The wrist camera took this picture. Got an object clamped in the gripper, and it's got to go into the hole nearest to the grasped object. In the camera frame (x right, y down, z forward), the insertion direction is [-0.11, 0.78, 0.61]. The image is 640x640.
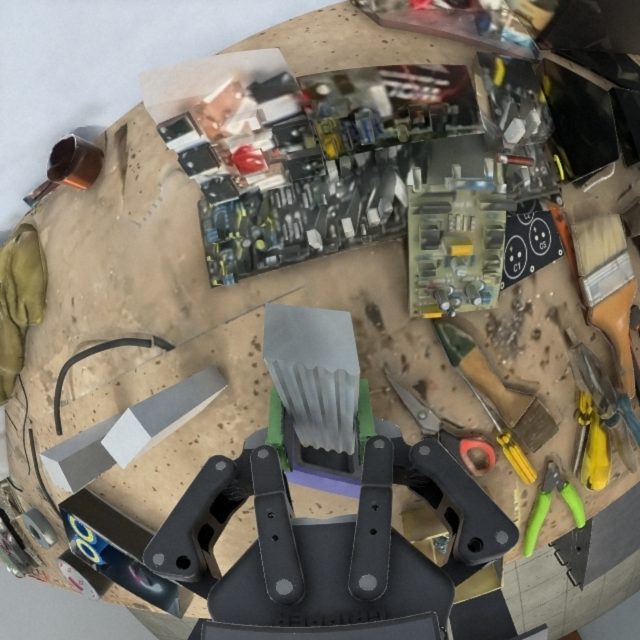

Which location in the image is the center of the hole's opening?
(326, 448)

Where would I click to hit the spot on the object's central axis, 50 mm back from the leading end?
(319, 401)

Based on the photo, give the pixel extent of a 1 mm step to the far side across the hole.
1.3

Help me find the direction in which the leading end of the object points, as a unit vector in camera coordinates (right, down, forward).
[0.08, 0.62, 0.78]

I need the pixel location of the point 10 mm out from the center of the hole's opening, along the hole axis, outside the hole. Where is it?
(327, 441)

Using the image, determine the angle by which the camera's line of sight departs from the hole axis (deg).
30°

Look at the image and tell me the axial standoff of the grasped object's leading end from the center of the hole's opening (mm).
7.3 mm

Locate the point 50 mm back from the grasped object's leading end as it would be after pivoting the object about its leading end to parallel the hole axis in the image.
(336, 383)

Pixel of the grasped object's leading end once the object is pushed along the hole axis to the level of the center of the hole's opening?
(324, 436)

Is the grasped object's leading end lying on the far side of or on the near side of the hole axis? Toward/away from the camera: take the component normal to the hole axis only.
Far side

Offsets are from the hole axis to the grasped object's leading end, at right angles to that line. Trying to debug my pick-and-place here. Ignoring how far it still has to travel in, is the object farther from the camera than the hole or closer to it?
Farther

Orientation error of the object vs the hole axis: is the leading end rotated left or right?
Right

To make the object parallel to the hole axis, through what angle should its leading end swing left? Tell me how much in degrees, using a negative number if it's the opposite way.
7

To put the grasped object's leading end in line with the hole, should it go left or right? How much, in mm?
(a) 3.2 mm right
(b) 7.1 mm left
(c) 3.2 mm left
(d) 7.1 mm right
a

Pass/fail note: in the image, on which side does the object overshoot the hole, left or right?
Left

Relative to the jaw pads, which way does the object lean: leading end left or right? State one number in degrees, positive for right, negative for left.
0

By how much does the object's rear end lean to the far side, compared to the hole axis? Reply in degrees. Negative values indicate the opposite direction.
-15

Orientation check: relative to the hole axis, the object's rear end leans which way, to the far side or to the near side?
Near side
